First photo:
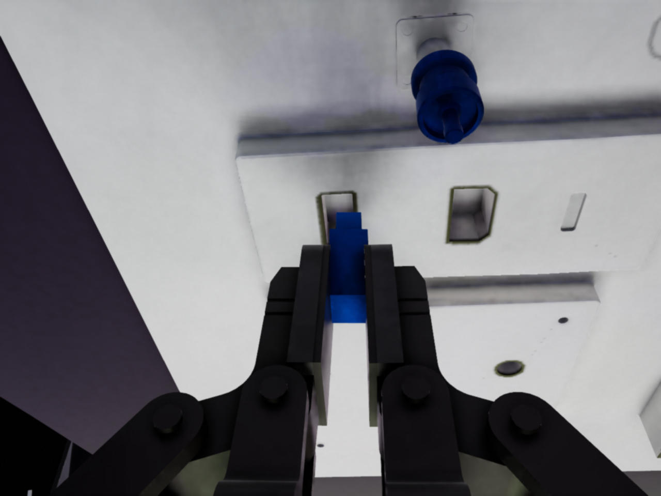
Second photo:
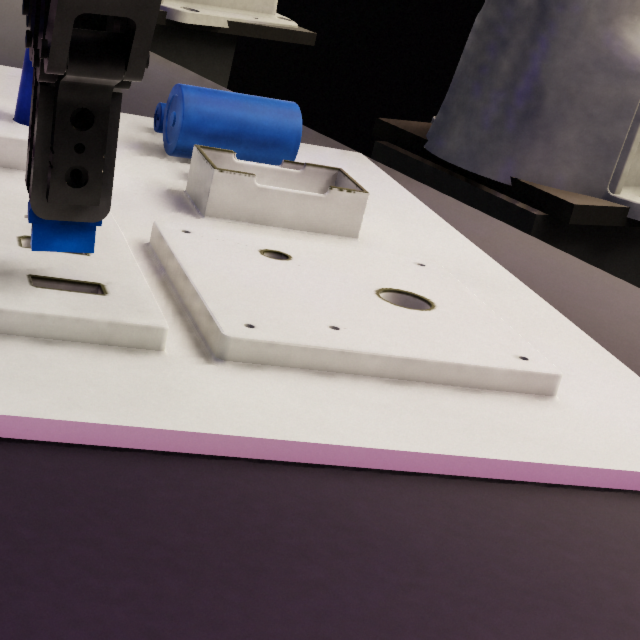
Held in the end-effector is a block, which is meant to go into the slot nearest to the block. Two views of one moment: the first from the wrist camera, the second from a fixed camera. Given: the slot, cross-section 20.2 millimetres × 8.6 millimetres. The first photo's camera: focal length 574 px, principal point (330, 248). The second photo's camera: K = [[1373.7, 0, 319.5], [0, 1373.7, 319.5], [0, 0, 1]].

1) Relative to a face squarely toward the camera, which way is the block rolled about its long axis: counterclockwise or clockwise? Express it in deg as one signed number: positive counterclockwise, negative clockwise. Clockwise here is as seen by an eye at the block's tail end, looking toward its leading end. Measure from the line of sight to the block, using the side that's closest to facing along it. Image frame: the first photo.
2
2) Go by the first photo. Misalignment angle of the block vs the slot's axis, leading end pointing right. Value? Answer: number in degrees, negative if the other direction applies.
1
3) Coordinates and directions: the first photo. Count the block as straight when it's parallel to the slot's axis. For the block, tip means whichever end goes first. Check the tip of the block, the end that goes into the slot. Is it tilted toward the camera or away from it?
Away from it
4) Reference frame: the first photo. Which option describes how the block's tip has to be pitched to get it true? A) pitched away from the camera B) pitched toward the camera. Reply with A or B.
B
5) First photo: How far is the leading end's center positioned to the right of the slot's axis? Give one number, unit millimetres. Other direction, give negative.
3.0
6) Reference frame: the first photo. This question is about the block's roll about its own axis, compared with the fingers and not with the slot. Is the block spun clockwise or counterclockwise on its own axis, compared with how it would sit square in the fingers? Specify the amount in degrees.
counterclockwise, 1 deg
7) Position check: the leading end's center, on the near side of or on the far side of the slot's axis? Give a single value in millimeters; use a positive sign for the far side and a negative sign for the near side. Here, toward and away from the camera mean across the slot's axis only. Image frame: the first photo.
-3.0
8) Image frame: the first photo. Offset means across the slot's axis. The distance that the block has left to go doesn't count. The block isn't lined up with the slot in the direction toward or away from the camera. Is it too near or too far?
Too near
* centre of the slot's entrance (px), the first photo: (339, 221)
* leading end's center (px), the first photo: (350, 238)
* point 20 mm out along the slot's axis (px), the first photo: (339, 274)
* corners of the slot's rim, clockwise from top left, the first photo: (320, 195), (352, 193), (356, 245), (327, 247)
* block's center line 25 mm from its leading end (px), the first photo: (350, 306)
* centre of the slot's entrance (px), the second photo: (67, 284)
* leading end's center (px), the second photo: (62, 248)
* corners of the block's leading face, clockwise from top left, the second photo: (29, 243), (91, 246), (94, 253), (31, 250)
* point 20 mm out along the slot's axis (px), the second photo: (79, 219)
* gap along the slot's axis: 9.7 mm
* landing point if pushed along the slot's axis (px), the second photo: (56, 280)
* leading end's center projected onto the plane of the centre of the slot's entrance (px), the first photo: (349, 213)
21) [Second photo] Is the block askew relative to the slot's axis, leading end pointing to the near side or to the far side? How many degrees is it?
far side, 1 deg
